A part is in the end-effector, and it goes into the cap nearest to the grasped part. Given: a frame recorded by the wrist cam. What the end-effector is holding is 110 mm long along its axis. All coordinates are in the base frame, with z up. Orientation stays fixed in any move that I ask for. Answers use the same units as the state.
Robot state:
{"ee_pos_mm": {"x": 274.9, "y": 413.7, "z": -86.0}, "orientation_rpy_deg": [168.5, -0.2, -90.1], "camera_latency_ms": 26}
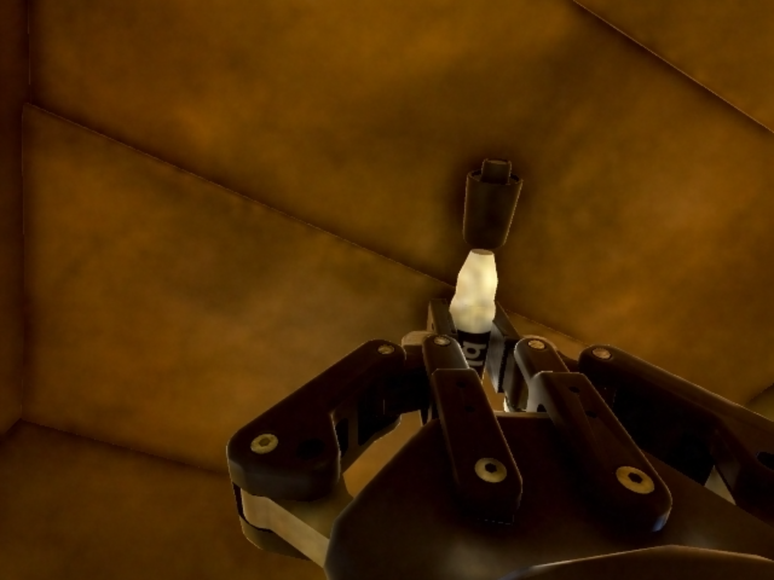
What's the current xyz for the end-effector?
{"x": 274.9, "y": 413.7, "z": -86.0}
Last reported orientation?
[168.5, -0.2, -90.1]
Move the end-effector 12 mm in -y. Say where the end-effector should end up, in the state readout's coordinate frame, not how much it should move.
{"x": 274.9, "y": 401.7, "z": -86.0}
